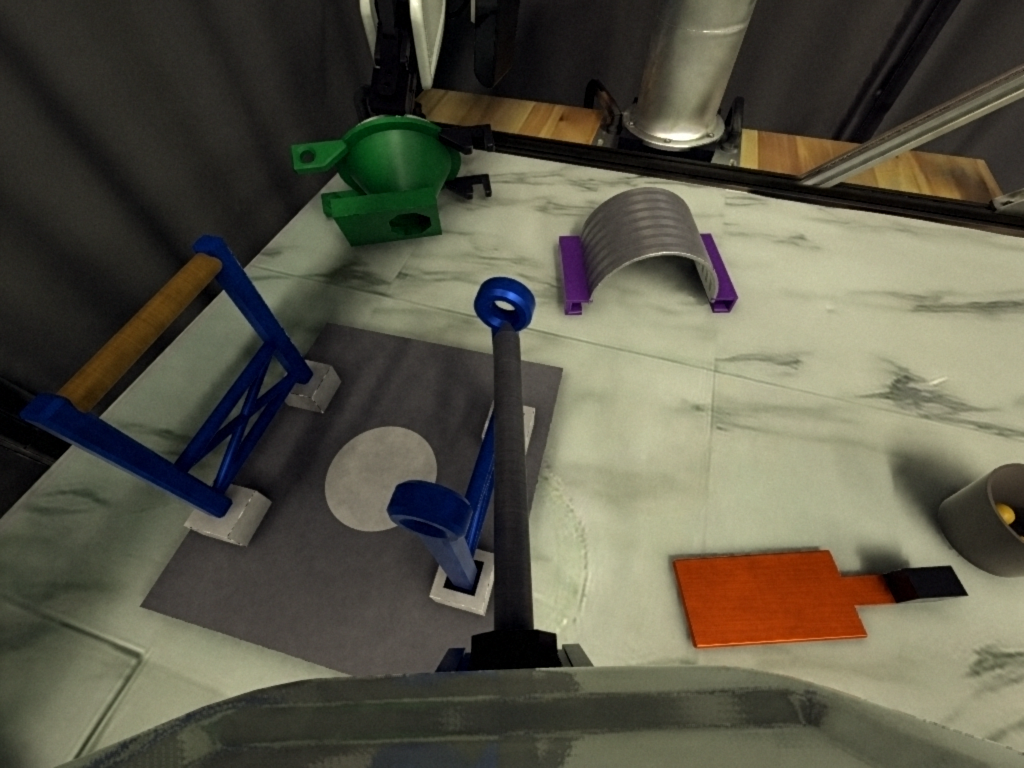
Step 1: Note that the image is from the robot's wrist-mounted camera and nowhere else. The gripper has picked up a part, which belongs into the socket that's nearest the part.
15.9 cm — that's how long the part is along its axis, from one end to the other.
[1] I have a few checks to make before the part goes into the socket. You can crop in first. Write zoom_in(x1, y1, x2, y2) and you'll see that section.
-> zoom_in(460, 270, 570, 380)
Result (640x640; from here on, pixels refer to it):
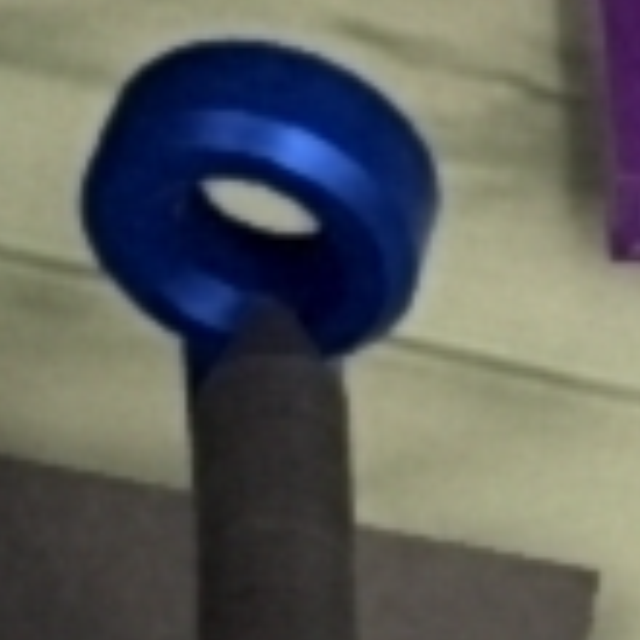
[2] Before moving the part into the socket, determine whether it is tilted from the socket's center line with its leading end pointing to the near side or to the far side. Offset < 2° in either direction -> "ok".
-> far side
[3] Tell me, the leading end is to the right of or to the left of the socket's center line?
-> right
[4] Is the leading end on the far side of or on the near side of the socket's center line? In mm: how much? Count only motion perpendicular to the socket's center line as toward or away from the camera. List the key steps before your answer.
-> Leading end at (270, 318), socket at (240, 260)
Gap along the axis ≈ 1.7 mm
Pushed straight in, it lands at (275, 303)
Its miss has a component of 27.7 px to the far side
Scale that way ≈ 8.25 px/mm
Offset = 27.7 / 8.25 = 3.4 mm
=> 3.4 mm to the far side
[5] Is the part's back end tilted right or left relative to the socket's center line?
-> right
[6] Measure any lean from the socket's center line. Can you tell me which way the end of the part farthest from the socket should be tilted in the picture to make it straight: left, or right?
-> Left
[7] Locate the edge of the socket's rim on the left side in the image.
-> (141, 224)
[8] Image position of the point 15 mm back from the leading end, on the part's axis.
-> (273, 461)
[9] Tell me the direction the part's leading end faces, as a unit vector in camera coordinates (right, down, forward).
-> [-0.03, -0.81, 0.58]
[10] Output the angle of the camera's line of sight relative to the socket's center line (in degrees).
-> 49
